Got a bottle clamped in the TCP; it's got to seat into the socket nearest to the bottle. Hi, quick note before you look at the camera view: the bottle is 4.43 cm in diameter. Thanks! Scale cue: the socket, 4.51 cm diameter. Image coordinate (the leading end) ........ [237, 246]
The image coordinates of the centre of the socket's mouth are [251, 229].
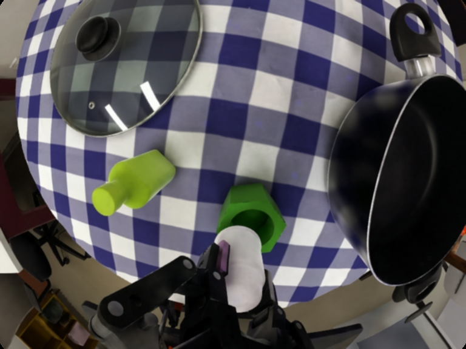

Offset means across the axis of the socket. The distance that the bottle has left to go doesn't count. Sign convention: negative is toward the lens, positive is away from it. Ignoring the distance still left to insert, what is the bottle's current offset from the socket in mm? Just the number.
8.5
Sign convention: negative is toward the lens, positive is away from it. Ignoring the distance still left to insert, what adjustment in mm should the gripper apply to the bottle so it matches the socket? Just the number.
-8.5
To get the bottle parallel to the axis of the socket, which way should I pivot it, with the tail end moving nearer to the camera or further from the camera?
further
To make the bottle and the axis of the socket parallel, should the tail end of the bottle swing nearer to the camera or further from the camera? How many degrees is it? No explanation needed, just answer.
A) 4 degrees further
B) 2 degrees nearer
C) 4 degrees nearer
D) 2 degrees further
A
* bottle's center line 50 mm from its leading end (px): [237, 280]
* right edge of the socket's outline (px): [274, 227]
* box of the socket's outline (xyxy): [228, 209, 274, 248]
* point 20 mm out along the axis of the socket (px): [253, 241]
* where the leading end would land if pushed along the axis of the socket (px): [237, 238]
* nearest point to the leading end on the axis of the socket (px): [252, 238]
